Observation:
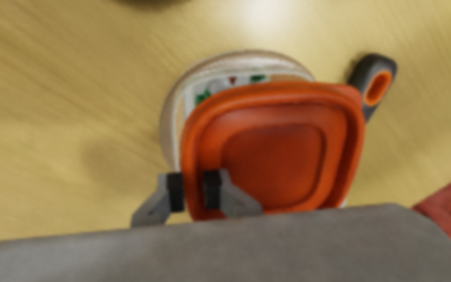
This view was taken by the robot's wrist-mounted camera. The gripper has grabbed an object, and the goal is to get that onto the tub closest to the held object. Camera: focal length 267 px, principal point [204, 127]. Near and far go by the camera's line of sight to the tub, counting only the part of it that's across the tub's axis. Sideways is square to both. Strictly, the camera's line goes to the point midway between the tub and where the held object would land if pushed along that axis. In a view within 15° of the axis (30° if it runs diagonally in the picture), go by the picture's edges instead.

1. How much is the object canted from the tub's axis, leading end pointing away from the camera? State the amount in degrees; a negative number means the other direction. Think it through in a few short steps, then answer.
Leading end at [270, 162]
10 mm back along its center line: [275, 171]
If it were straight, that would be at [276, 172]
The difference has a component of 0.7 px closer to the camera
At about 1.13 px/mm, that's 0.7 / 1.13 = 0.6 mm
Its tail end leans asin(0.6 / 10) = 3° that way, so its leading end points farther from the camera
Final answer: 3
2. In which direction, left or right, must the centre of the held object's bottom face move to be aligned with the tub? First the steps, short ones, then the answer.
Leading end at [270, 162], tub at [246, 141]
Gap along the axis ≈ 25.6 mm
Pushed straight on, it lands at [258, 140]
Its miss has a component of 11.0 px right
Scale that way ≈ 1.37 px/mm
Offset = 11.0 / 1.37 = 8.0 mm
Final answer: left
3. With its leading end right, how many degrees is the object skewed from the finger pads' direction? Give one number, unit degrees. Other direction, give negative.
0
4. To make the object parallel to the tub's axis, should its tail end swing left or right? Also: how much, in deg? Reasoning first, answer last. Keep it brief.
Leading end at [270, 162]
10 mm back along its center line: [275, 171]
If it were straight, that would be at [276, 172]
The difference has a component of 0.1 px left
At about 1.62 px/mm, that's 0.1 / 1.62 = 0.1 mm
Its tail end leans asin(0.1 / 10) = 1° that way, so its leading end points right
Final answer: right, 1 degree
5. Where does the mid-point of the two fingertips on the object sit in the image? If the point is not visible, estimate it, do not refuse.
[192, 178]
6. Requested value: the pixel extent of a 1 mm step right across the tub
1.4
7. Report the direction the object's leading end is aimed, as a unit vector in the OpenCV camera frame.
[-0.11, -0.48, 0.87]
